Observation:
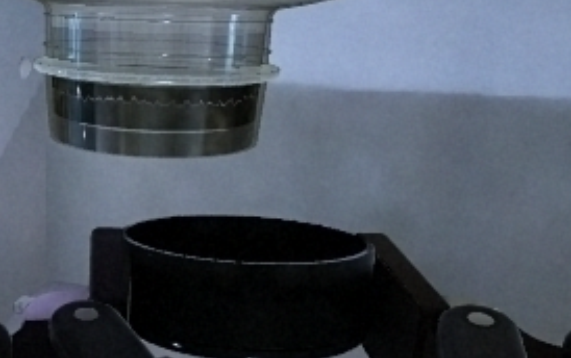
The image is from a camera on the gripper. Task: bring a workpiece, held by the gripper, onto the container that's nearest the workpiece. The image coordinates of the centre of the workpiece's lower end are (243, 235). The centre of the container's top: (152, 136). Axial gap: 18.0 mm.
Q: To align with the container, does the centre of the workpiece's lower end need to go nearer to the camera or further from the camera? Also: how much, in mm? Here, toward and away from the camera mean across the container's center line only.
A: Hard to tell from this view: somewhere between 10.0 mm further and 21.0 mm further. A closer look or another angle would help.
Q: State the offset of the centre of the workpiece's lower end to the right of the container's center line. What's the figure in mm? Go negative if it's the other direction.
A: 21.7
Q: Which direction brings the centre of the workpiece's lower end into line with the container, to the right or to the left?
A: Left
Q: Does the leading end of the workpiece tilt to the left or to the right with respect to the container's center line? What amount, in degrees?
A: 1.1° left
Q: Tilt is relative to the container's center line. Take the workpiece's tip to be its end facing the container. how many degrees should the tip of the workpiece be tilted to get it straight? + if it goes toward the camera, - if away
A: +7.1°
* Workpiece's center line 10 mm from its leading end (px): (241, 279)
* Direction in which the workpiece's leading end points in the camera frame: [0.02, -0.99, -0.16]
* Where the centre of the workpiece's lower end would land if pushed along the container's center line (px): (249, 155)
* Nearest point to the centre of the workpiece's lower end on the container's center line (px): (149, 209)
